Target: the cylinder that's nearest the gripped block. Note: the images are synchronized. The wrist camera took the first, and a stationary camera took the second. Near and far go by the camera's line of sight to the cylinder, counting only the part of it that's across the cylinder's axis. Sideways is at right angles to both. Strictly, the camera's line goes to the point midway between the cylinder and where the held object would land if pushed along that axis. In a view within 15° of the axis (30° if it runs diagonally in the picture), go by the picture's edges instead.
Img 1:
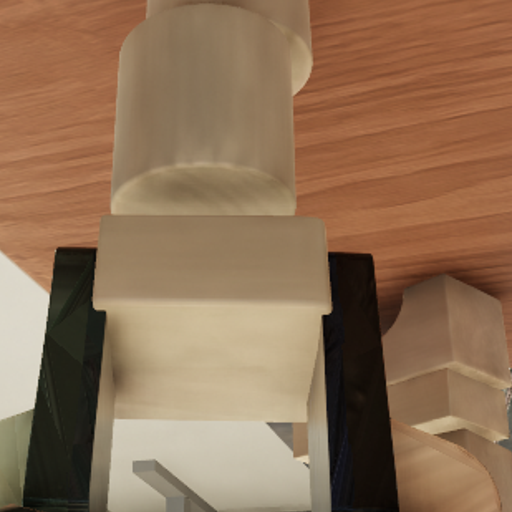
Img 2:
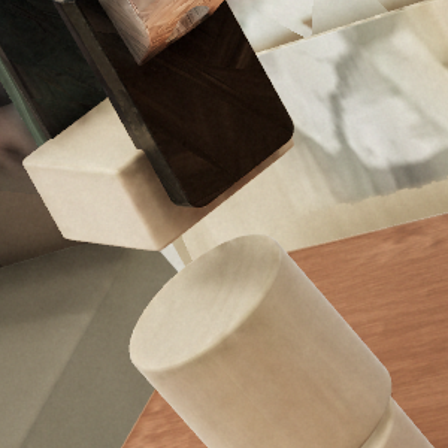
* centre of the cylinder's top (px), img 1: [201, 213]
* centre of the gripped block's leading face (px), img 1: [213, 280]
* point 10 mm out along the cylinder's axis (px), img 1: [201, 271]
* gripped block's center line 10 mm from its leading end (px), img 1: [213, 339]
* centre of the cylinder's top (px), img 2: [202, 299]
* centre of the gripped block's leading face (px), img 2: [181, 192]
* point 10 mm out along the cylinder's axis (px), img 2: [163, 254]
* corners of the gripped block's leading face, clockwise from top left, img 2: [62, 240], [200, 134], [302, 142], [160, 254]
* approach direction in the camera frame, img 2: [0.59, 0.68, 0.44]
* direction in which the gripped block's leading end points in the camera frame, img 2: [0.46, 0.81, 0.36]
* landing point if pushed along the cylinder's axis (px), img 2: [241, 261]
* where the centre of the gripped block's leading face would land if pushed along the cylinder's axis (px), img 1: [213, 186]
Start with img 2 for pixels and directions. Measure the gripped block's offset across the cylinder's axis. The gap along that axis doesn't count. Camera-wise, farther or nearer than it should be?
Farther
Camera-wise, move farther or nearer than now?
Nearer
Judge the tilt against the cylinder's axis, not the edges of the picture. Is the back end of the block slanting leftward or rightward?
It slants rightward.
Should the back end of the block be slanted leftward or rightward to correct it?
It should be slanted leftward.
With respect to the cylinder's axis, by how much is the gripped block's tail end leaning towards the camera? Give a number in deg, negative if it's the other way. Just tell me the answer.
-4
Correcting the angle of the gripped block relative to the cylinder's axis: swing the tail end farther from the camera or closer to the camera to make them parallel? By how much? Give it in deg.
4° closer
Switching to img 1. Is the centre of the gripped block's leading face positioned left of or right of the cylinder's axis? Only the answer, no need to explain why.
right
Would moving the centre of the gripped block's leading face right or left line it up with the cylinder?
left
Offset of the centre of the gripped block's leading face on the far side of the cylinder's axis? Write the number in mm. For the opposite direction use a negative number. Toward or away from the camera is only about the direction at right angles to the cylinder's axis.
-8.1
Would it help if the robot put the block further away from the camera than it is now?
Yes
